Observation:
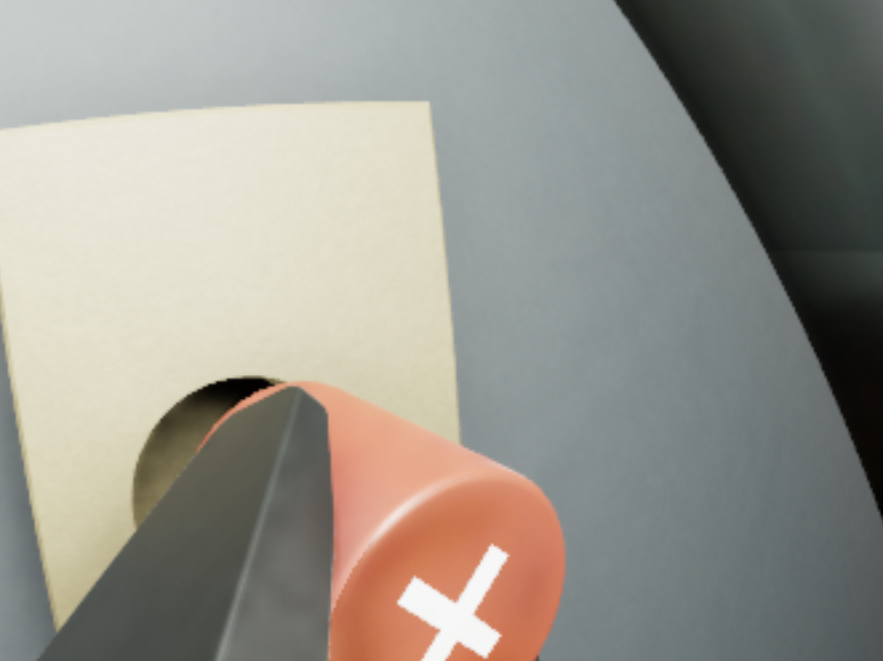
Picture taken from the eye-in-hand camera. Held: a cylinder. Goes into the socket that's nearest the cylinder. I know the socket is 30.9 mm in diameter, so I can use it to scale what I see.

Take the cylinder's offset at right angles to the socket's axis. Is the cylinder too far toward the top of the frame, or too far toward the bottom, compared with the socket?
Too far toward the top
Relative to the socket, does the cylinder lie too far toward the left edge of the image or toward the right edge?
It lies too far toward the right edge.
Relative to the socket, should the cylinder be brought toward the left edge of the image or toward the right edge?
It should be brought toward the left edge.
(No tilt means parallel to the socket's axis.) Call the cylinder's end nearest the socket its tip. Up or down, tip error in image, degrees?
Up 9°
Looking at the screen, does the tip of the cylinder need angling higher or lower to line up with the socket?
Lower
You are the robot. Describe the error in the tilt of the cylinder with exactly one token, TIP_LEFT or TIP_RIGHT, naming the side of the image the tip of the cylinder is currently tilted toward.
TIP_LEFT
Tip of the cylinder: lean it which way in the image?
Right
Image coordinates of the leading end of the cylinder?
(287, 499)
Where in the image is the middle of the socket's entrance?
(250, 496)
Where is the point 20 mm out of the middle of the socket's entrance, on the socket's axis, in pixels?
(299, 534)
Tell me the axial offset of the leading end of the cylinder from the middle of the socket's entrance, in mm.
11 mm
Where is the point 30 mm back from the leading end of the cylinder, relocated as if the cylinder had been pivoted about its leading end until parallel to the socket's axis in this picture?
(393, 572)
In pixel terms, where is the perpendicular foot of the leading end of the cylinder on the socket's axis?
(274, 514)
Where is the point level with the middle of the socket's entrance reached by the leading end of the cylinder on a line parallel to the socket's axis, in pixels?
(262, 481)
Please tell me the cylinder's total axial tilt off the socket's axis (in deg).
15 degrees
